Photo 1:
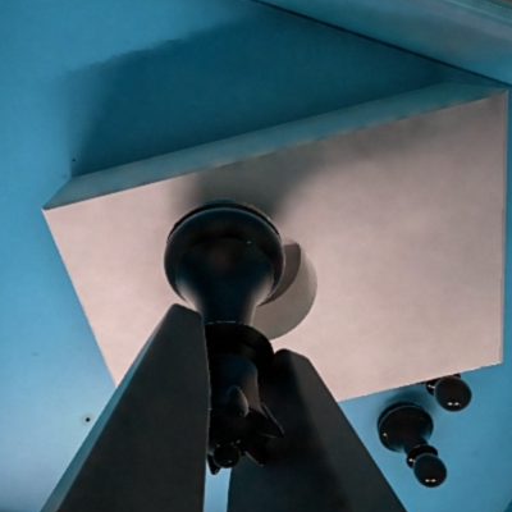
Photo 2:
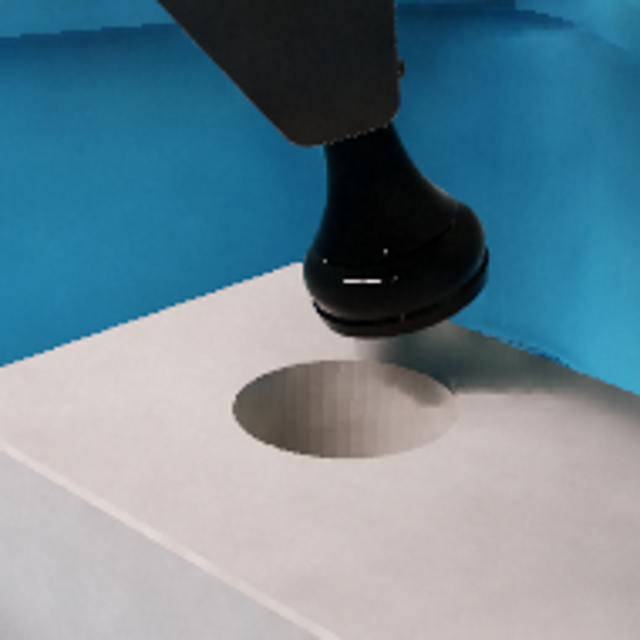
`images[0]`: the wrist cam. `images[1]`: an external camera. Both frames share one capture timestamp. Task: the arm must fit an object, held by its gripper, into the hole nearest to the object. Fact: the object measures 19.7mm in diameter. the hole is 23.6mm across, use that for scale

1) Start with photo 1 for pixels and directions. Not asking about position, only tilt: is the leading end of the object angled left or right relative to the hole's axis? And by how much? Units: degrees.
Right, 7 degrees

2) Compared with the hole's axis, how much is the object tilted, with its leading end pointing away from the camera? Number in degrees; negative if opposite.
-16

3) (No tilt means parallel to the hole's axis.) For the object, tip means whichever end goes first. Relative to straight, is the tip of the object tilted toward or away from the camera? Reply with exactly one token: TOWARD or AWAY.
TOWARD

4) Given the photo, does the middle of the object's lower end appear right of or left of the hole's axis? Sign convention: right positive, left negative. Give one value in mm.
-3.9

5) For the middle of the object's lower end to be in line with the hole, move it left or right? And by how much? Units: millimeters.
Right, 3.9 mm

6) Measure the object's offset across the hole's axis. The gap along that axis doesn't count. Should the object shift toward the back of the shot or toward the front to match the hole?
Toward the back

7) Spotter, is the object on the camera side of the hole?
Yes
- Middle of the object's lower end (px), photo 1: [224, 247]
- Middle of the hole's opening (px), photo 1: [257, 289]
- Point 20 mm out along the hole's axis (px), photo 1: [272, 339]
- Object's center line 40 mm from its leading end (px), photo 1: [226, 455]
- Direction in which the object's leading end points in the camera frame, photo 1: [-0.02, -0.70, 0.71]
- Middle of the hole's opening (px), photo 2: [344, 406]
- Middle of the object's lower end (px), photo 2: [404, 292]
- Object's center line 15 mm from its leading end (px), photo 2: [368, 170]
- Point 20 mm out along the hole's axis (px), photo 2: [347, 226]
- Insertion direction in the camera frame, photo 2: [0.03, 0.88, 0.48]
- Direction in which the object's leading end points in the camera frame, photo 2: [0.32, 0.79, 0.52]
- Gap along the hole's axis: 8.0 mm
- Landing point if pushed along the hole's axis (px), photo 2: [401, 359]
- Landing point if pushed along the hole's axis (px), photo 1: [221, 233]
